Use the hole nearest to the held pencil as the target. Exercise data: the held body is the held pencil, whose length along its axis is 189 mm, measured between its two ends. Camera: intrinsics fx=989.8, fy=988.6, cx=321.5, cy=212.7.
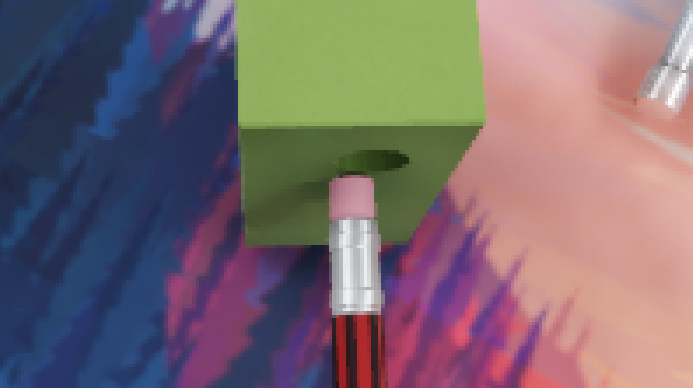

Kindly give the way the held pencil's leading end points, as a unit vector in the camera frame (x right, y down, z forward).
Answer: [-0.04, -0.98, 0.20]
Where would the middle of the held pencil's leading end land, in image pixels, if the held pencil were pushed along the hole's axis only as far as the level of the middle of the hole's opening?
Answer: [351, 174]
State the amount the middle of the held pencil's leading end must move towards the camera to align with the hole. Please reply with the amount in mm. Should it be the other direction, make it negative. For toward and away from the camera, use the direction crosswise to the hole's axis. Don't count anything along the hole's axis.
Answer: +6.1
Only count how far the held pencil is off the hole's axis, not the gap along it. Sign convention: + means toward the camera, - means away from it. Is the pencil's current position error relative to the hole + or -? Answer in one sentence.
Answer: The error is -.
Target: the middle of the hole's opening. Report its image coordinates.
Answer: [372, 162]
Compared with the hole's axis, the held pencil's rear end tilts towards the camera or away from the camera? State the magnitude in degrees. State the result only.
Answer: Away, 3°
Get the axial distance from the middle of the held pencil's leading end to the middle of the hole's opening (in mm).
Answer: 0.9 mm
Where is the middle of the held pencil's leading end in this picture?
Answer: [351, 179]
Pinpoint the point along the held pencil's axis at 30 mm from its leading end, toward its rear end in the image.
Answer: [359, 366]
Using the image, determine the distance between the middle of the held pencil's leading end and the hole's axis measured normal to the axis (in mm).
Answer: 7.0 mm
